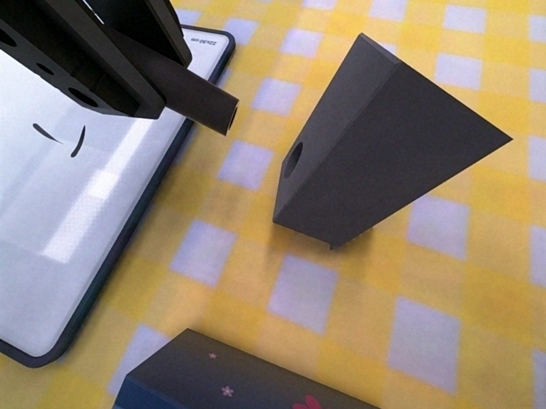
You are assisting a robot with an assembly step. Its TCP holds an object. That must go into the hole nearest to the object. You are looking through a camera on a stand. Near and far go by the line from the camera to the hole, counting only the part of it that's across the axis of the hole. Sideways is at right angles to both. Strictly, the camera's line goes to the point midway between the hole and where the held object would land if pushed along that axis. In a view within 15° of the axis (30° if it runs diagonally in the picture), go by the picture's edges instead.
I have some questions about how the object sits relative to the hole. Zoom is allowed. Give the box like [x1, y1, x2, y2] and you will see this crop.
[130, 0, 350, 220]
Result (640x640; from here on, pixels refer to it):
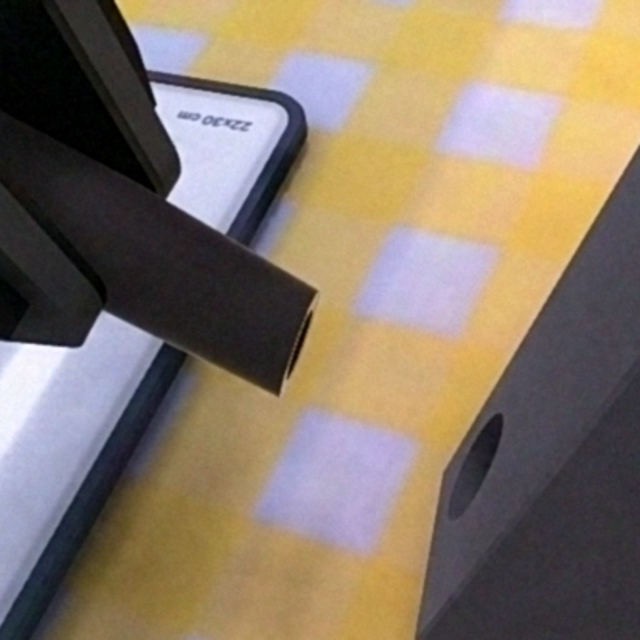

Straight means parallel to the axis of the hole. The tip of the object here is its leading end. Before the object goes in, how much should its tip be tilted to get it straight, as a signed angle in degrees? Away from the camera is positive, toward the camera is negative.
-5°

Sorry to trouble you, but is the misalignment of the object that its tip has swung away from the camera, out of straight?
Yes

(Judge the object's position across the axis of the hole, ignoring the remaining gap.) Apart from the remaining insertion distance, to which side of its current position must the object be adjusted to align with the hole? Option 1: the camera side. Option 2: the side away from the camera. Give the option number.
1

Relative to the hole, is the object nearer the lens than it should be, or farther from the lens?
Farther

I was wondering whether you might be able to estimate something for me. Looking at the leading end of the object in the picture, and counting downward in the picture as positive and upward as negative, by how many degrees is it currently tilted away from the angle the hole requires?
+2°

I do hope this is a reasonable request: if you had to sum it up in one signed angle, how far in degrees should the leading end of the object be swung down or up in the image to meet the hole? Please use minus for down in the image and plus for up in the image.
+2°
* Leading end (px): (302, 345)
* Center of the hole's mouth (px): (474, 467)
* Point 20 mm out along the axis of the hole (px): (342, 405)
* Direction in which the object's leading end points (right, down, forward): [0.88, 0.36, 0.31]
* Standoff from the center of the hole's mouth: 28 mm
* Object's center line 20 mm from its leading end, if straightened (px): (154, 274)
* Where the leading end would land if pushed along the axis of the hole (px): (481, 432)
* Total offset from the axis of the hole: 7 mm
